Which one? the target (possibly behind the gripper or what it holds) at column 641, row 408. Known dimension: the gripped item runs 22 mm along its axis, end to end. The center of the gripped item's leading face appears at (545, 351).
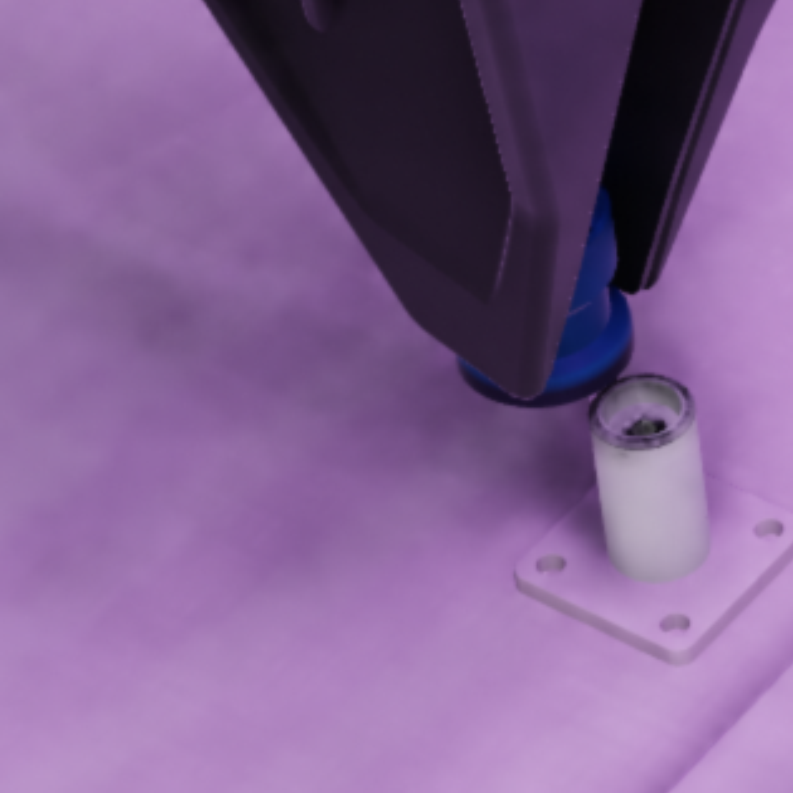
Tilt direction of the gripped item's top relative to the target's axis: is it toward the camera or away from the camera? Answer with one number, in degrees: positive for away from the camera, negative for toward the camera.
+1
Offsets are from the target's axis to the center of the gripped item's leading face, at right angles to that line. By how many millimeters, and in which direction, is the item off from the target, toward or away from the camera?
5 mm away from the camera
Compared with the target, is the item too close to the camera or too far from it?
Too far
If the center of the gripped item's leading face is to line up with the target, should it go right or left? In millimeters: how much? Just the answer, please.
right, 7 mm
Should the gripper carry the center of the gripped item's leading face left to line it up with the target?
no
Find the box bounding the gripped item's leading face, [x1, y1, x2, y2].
[455, 291, 635, 412]
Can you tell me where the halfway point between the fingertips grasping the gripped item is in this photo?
(524, 302)
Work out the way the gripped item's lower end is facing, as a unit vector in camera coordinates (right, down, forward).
[0.14, 0.76, 0.63]
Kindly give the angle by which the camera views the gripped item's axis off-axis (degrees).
49°
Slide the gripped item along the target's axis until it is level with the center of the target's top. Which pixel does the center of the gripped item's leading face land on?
(548, 372)
